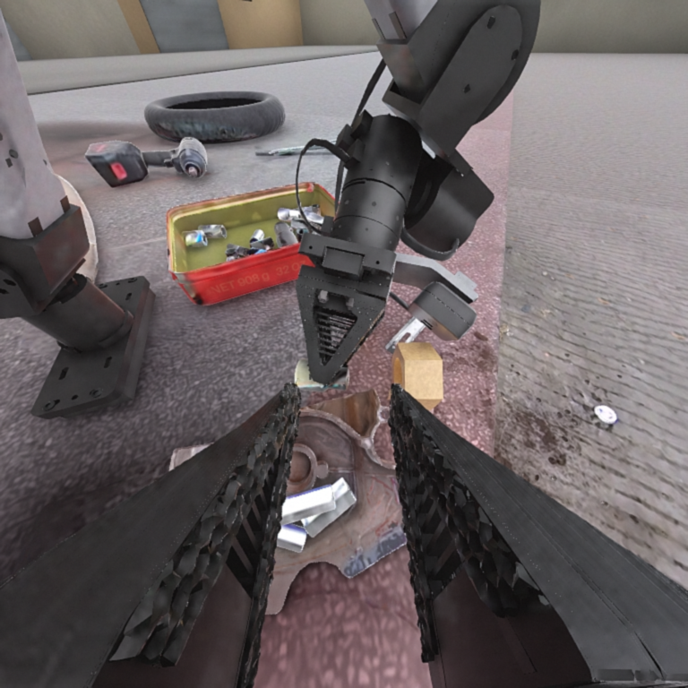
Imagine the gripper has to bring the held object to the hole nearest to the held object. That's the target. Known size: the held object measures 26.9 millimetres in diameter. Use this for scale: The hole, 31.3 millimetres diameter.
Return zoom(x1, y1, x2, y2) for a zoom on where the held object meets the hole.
zoom(250, 320, 420, 490)
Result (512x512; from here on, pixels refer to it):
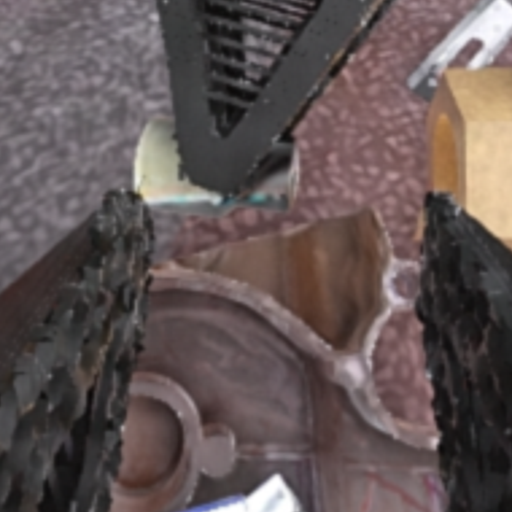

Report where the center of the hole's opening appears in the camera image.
(444, 169)

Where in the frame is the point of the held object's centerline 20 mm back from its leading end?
(225, 170)

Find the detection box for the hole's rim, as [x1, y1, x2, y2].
[432, 114, 457, 226]

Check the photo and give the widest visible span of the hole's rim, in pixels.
113

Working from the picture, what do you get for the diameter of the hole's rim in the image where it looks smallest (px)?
25

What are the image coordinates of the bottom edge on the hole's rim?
(446, 226)

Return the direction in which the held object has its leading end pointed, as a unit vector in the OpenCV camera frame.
[0.98, 0.09, -0.16]

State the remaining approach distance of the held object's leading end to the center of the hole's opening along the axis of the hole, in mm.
42.5 mm

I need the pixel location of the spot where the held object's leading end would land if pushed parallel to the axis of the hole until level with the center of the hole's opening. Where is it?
(444, 178)

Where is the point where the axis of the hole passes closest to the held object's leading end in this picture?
(294, 170)

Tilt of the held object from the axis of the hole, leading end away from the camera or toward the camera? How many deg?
8.0° toward

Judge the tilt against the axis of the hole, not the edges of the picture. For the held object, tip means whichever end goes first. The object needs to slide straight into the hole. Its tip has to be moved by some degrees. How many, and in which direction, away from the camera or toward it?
8.0 degrees, away from the camera.

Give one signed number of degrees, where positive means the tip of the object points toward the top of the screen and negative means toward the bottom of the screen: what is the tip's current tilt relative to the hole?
-6.4

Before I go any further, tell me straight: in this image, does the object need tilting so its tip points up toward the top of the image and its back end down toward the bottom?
Yes

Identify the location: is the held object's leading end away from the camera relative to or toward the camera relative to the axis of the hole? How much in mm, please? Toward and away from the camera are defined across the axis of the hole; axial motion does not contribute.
Unclear from this view: somewhere between 10.0 mm toward and 5.0 mm away. I'd look again from closer, or from another side.
